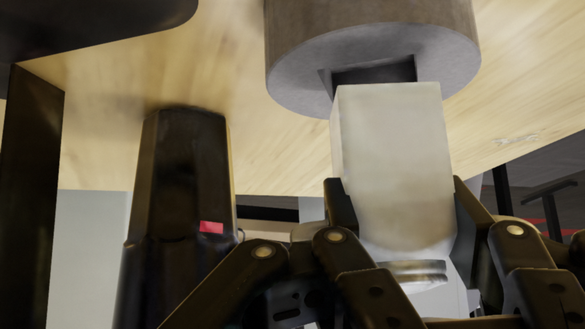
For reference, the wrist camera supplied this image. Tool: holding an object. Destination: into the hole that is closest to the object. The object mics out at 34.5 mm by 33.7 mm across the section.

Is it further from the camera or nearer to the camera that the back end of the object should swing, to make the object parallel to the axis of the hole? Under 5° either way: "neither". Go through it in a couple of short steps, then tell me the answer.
If it were straight, the object would be seen about 67° from end-on
It's seen about 68° from end-on
Its back end leans 68 - 67 = 1° further from the camera, so its leading end points nearer to the camera
Final answer: neither

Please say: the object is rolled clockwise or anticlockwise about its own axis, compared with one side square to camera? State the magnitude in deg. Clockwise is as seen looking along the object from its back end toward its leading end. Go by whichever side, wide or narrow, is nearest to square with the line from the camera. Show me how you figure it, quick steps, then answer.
Across its leading end, its midline runs from (332, 104) to (426, 100)
Square to the camera, that would run from (332, 108) to (427, 96)
So it's rolled about 13° clockwise
Final answer: Clockwise, 13°

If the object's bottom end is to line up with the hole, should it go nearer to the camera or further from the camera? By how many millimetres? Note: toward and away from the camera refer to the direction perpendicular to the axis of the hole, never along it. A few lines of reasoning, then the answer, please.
Leading end at (379, 102), hole at (370, 82)
Gap along the axis ≈ 12.6 mm
Pushed straight in, it lands at (376, 71)
Its miss has a component of 10.6 px nearer to the camera
Scale that way ≈ 1.16 px/mm
Offset = 10.6 / 1.16 = 9.1 mm
Final answer: Further, 9.1 mm

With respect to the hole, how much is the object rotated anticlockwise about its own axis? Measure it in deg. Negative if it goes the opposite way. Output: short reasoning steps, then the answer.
Across its leading end, its midline runs from (332, 104) to (426, 100)
Matched to the hole, that would run from (332, 109) to (427, 95)
So it's rolled about 16° clockwise
Final answer: -16

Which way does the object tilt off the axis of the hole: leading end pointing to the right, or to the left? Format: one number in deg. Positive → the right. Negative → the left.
0
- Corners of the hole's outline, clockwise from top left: (316, 69), (416, 53), (418, 93), (333, 105)
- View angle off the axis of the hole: 65°
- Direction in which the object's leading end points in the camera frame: [-0.05, -0.96, 0.27]
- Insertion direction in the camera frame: [-0.04, -0.96, 0.29]
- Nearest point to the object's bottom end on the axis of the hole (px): (373, 112)
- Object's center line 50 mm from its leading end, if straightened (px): (393, 239)
